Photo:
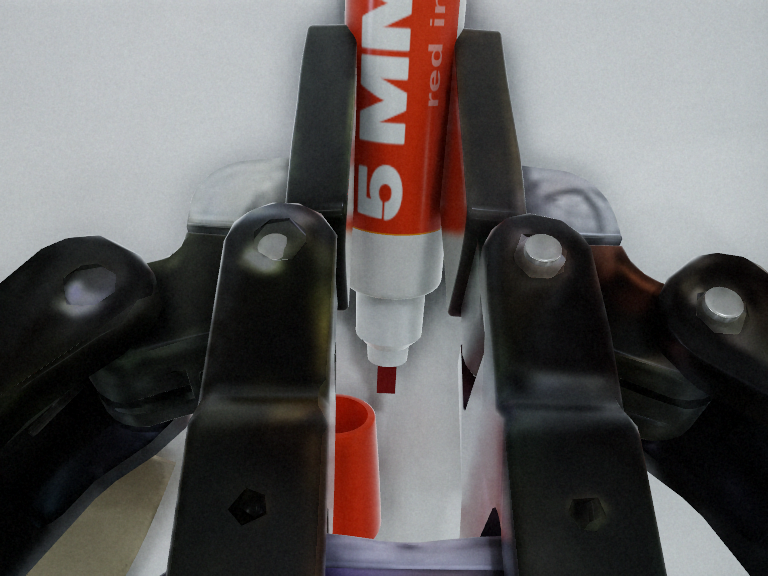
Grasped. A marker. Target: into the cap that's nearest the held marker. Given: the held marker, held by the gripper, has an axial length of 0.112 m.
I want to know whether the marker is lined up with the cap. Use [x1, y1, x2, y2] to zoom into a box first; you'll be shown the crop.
[270, 220, 520, 470]
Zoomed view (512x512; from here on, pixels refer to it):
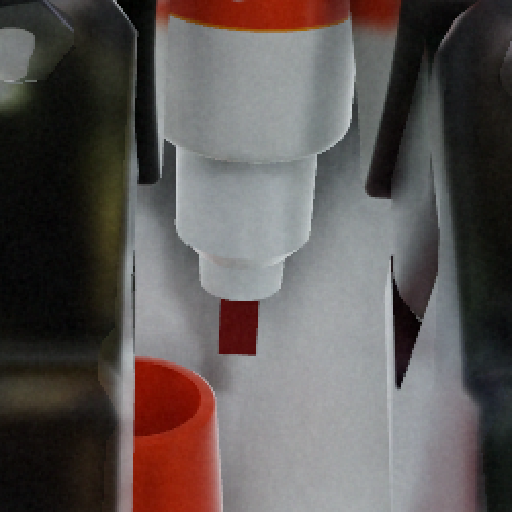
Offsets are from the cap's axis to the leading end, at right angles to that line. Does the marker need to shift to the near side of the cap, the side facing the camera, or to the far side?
near
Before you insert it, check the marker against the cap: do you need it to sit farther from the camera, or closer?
Closer
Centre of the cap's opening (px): (129, 397)
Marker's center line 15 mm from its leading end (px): (245, 185)
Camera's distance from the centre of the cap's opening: 13.4 cm
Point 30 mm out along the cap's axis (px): (134, 65)
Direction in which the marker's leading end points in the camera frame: [-0.04, 0.92, 0.39]
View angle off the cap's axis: 58°
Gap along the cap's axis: 4.3 mm
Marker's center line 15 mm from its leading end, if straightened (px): (244, 185)
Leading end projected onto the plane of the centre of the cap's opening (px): (235, 389)
